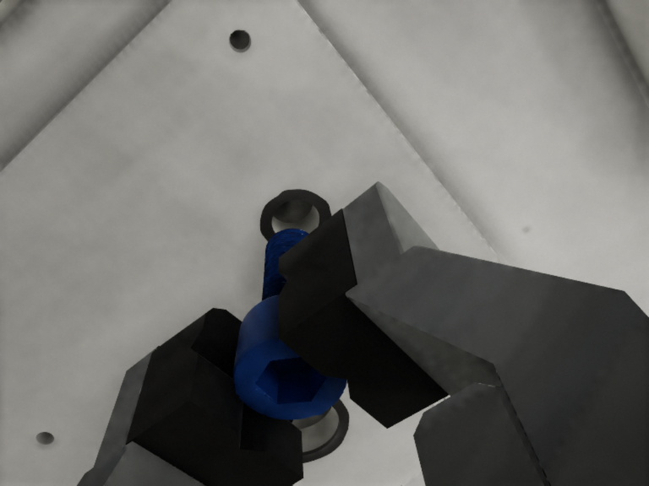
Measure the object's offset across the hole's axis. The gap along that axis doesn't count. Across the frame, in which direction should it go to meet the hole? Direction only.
right

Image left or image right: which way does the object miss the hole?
Image left

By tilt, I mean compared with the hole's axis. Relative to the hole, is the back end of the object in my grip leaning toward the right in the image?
No

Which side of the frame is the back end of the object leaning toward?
Left

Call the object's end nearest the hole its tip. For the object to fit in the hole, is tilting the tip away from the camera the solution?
Yes

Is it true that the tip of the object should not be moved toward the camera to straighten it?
Yes

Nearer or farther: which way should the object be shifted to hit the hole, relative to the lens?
Farther

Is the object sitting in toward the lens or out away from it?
in

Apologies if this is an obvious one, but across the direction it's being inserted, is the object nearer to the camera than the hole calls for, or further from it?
nearer
